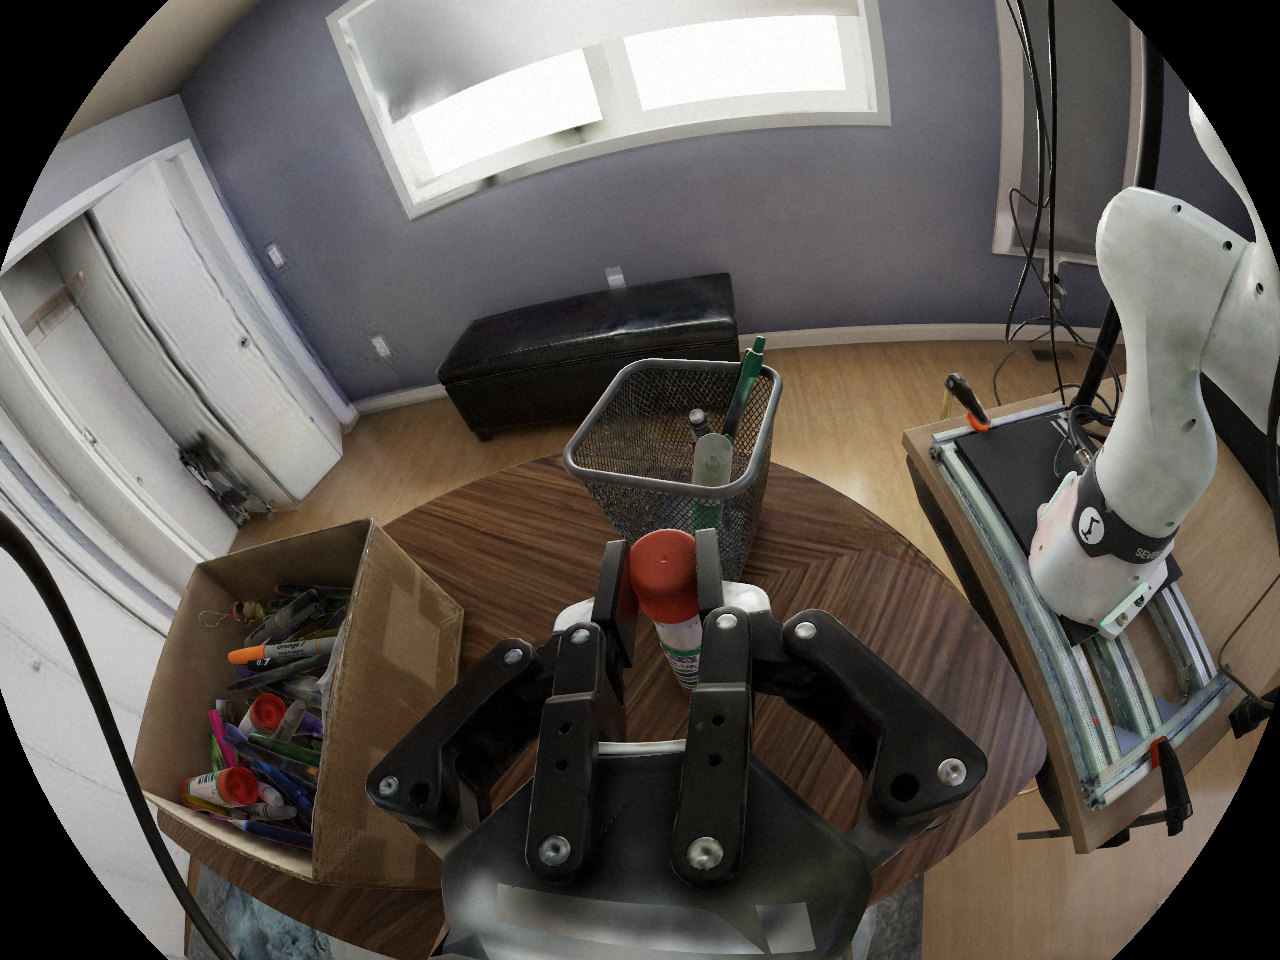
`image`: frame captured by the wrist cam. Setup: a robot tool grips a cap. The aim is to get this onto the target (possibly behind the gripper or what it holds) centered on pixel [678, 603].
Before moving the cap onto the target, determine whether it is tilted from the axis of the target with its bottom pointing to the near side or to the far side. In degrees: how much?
1° to the near side

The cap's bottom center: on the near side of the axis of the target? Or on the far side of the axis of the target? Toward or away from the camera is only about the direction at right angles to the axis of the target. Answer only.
near side
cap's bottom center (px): [673, 591]
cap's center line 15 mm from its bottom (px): [666, 569]
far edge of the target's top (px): [670, 579]
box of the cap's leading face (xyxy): [638, 561, 710, 624]
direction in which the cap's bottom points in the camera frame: [0.21, 0.68, 0.70]
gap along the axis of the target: 15.3 mm
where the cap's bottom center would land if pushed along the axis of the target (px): [680, 610]
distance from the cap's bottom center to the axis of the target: 2.9 mm
